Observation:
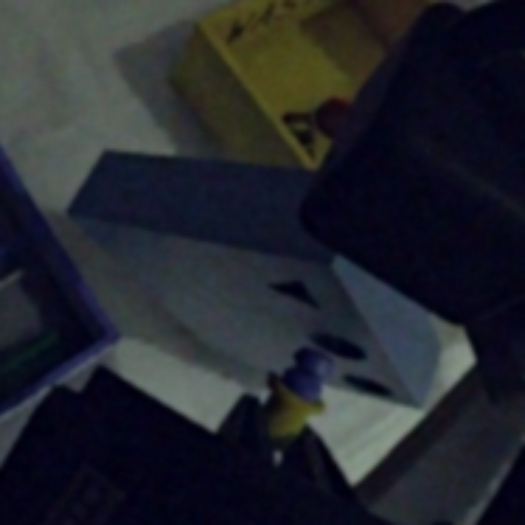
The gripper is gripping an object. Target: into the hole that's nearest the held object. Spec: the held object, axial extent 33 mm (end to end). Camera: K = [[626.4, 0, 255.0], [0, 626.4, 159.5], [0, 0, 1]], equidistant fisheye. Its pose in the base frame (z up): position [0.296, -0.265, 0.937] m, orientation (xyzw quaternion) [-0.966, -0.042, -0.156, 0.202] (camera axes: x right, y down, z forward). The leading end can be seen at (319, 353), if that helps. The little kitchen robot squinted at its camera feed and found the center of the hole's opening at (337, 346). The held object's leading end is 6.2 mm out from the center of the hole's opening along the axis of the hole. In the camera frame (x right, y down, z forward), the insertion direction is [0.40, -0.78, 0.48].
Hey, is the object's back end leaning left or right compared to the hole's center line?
Left

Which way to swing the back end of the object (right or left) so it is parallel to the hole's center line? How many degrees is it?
9° right

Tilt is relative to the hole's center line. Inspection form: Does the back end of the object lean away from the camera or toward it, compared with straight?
The back end leans 24° away from the camera.

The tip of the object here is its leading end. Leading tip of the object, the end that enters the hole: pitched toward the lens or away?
Toward the lens

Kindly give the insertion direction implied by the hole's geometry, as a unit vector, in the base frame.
[0.40, 0.92, 0.00]

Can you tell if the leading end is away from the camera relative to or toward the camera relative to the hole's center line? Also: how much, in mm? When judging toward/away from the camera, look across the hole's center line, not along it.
Unclear from this view: probably between 17.0 mm toward and 3.0 mm toward. I'd look again from closer, or from another side.

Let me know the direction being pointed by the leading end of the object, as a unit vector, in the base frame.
[0.36, 0.83, 0.44]

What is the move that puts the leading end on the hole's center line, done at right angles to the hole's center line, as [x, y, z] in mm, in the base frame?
[6.0, -2.6, -5.6]

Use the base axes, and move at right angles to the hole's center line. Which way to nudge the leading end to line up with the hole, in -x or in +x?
+x

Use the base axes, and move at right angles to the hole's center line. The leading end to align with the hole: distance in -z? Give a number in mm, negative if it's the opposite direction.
5.6

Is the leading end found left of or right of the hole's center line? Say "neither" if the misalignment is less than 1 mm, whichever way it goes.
Left

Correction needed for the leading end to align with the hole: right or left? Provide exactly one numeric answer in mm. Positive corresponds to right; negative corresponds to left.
4.1
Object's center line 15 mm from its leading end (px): (294, 395)
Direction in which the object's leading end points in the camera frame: [0.49, -0.87, 0.06]
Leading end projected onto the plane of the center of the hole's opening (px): (327, 335)
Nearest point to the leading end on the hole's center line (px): (329, 364)
